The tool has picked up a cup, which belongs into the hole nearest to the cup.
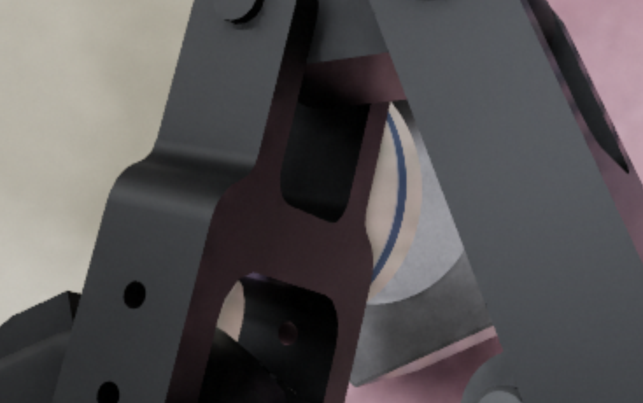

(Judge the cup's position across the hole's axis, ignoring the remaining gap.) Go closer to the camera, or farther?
Farther.
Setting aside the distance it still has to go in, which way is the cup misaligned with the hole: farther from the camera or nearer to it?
Nearer
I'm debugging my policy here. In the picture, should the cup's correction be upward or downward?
Upward
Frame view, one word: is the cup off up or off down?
down
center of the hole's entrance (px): (365,185)
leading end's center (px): (296,190)
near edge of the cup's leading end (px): (422,204)
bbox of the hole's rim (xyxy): [261, 70, 480, 303]
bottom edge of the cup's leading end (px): (280,323)
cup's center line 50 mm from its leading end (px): (159,163)
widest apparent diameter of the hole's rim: 233 px
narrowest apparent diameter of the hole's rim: 218 px
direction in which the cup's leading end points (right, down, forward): [0.53, 0.18, 0.83]
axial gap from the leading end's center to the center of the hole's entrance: 67.4 mm
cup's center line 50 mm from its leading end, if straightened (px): (159,176)
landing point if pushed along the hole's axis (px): (413,202)
